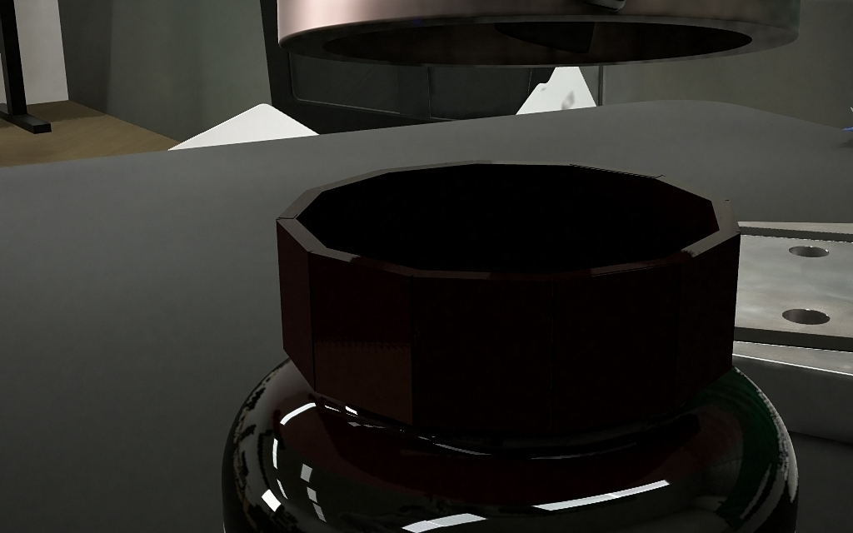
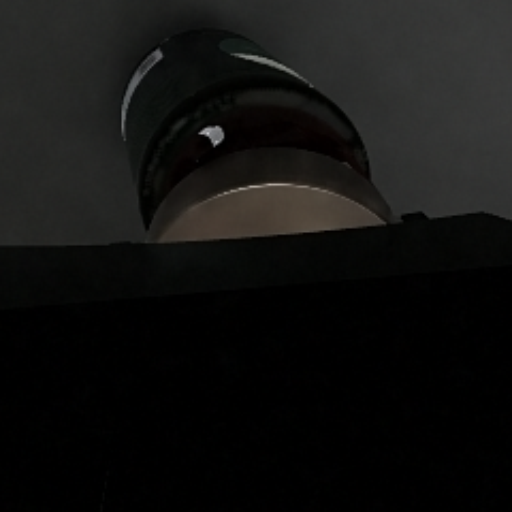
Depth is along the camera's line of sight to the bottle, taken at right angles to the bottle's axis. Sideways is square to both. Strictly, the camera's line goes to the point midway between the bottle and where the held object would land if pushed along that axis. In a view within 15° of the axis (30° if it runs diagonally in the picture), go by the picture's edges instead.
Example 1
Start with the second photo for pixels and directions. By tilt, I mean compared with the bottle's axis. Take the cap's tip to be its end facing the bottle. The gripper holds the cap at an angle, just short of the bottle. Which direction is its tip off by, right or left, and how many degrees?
Right, 12.3 degrees
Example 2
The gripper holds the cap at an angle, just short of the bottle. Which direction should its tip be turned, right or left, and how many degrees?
Left, 12.3 degrees
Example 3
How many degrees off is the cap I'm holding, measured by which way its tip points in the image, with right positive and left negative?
12.3°
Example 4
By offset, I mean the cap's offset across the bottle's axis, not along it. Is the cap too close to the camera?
Yes.
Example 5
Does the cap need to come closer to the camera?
No.
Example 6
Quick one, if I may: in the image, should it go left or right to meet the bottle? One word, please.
right
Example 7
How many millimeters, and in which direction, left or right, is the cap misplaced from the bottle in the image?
6 mm, left
